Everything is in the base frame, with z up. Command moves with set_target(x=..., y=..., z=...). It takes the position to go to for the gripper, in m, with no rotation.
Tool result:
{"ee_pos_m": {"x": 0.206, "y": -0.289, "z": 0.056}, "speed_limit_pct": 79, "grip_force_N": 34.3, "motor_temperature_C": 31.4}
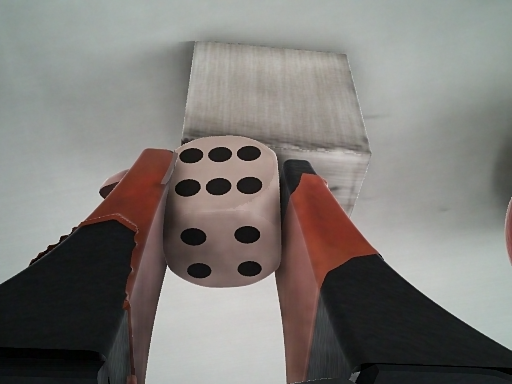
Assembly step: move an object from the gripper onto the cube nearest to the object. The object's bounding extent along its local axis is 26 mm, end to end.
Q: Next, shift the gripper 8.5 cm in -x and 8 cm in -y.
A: set_target(x=0.121, y=-0.369, z=0.056)

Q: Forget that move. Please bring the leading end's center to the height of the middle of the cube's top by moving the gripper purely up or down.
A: set_target(x=0.206, y=-0.289, z=0.055)
